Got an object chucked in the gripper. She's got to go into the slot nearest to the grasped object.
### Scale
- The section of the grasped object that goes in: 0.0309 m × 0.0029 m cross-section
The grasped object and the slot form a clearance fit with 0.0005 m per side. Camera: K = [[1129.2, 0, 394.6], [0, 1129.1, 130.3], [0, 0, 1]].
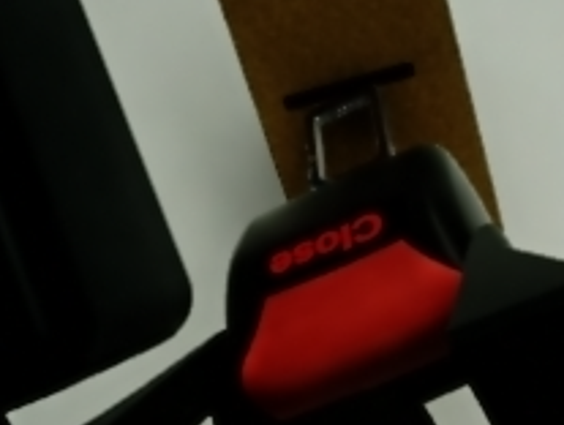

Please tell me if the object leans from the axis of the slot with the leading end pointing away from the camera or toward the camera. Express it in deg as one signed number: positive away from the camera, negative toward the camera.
-10
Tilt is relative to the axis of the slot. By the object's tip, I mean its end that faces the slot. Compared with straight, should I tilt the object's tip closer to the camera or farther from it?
Farther from the camera.
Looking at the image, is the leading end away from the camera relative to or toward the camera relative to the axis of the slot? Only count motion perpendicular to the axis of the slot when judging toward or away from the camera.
Away
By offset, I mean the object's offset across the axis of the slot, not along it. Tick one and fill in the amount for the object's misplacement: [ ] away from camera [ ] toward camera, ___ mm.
Away from camera, 1.8 mm
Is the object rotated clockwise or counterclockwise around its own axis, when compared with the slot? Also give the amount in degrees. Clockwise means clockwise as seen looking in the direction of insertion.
Counterclockwise, 12 deg
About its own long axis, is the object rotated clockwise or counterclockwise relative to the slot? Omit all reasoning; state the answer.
Counterclockwise
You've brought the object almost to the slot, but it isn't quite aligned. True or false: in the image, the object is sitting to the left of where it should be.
True
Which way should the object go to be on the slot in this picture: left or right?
right
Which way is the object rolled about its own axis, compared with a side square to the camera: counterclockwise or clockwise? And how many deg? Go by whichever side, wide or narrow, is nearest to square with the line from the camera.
Counterclockwise, 20 deg
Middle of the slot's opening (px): x=349, y=86
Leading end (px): x=342, y=99
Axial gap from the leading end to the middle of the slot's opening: 0.0026 m
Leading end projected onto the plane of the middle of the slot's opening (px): x=341, y=94
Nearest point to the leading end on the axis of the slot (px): x=349, y=90
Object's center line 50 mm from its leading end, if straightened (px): x=359, y=202
